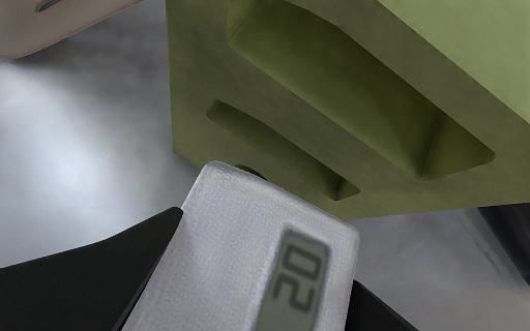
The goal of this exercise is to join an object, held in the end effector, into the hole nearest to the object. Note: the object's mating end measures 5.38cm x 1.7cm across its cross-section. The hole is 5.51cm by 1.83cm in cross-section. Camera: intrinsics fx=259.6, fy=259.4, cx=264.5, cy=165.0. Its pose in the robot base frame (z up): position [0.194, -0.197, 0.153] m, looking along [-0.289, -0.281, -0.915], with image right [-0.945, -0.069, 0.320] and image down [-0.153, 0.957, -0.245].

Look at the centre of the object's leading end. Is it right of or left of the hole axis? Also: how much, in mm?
Right, 7.7 mm

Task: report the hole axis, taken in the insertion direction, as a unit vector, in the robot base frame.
[-0.42, -0.91, 0.00]

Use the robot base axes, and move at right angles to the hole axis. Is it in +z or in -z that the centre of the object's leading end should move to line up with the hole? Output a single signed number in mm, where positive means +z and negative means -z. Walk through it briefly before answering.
Move right ≈ -7.7 mm, along [-0.88, 0.41, 0.24]
Move away from the camera ≈ -5.7 mm, along [-0.22, 0.10, -0.97]
z: -7.7 × 0.24 + -5.7 × -0.97 = 3.7 mm
=> 3.7

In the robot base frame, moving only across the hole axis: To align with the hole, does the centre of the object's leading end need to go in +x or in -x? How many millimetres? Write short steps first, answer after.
Move right ≈ -7.7 mm, along [-0.88, 0.41, 0.24]
Move away from the camera ≈ -5.7 mm, along [-0.22, 0.10, -0.97]
x: -7.7 × -0.88 + -5.7 × -0.22 = 8.0 mm
=> +x, 8.0 mm

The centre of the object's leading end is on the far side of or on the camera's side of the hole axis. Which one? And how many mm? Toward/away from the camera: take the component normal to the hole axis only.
Far side, 5.7 mm

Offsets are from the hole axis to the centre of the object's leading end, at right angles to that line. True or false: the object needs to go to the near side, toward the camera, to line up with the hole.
True

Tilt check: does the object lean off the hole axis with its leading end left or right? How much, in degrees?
Left, 7°

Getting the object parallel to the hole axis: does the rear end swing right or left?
Left

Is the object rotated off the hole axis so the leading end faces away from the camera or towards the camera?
Away

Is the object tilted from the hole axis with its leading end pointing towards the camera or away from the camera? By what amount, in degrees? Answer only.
Away, 4°

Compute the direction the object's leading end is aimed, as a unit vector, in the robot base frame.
[-0.32, -0.94, -0.10]
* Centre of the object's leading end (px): (284, 199)
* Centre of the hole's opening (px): (281, 152)
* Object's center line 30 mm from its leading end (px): (249, 299)
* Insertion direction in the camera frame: [0.46, -0.80, 0.38]
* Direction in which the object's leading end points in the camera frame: [0.34, -0.83, 0.45]
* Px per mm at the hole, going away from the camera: 1.4
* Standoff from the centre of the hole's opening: 11.3 mm
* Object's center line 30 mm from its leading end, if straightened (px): (236, 292)
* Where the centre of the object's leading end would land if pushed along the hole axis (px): (298, 170)
